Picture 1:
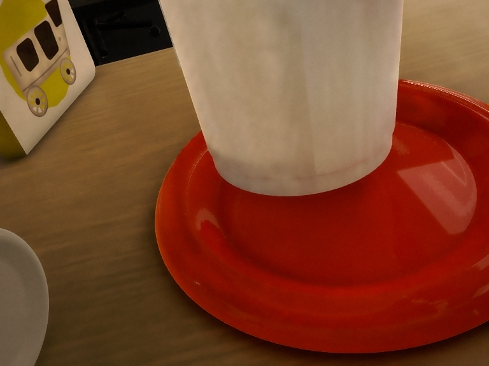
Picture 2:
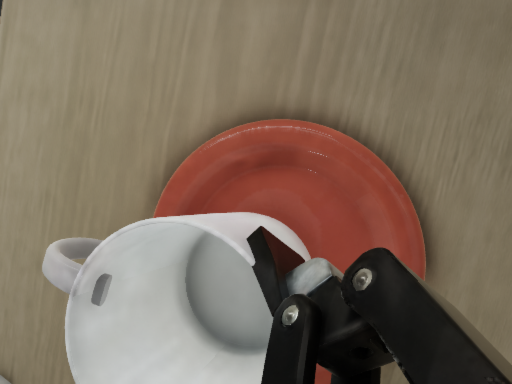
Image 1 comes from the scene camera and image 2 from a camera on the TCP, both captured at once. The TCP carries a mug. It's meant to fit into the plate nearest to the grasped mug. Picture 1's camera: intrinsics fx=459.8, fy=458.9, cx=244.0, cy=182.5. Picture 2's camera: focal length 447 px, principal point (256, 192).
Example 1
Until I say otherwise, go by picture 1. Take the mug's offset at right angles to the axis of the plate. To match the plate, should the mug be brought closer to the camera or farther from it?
Closer

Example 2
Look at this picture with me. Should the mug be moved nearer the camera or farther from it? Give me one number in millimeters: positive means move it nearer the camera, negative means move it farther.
+7 mm

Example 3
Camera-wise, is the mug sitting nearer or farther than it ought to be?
farther

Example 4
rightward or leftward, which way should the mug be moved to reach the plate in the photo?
rightward

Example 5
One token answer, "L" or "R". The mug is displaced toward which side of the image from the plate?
L

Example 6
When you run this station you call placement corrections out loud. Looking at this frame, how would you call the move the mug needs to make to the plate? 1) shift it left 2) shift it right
2

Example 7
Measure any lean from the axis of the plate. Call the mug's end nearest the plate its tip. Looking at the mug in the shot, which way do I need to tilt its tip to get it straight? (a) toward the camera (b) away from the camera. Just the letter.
b
